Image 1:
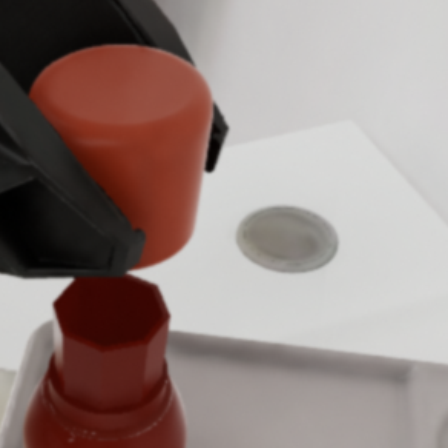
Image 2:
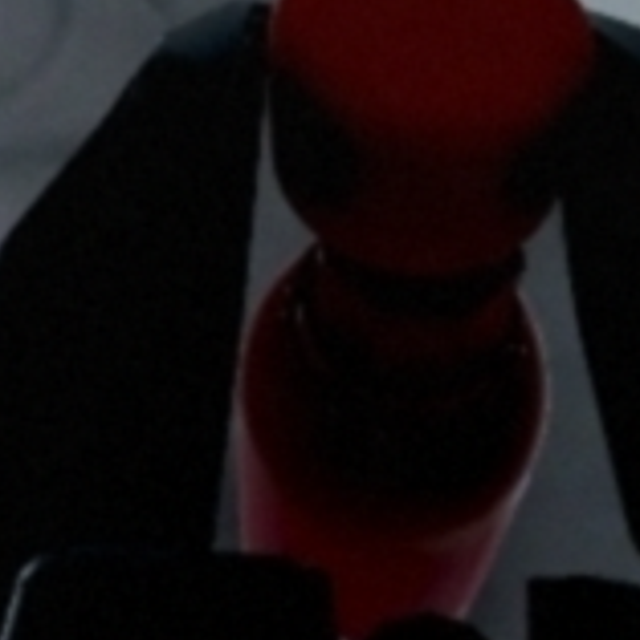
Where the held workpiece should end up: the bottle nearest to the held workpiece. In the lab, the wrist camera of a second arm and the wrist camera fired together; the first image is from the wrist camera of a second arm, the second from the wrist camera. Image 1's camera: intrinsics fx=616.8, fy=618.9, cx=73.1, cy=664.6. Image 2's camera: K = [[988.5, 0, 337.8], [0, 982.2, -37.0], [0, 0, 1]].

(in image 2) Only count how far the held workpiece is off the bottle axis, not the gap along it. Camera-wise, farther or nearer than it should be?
Nearer
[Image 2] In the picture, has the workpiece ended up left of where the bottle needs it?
Yes
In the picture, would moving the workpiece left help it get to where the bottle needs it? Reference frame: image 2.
No
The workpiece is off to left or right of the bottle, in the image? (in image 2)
Left
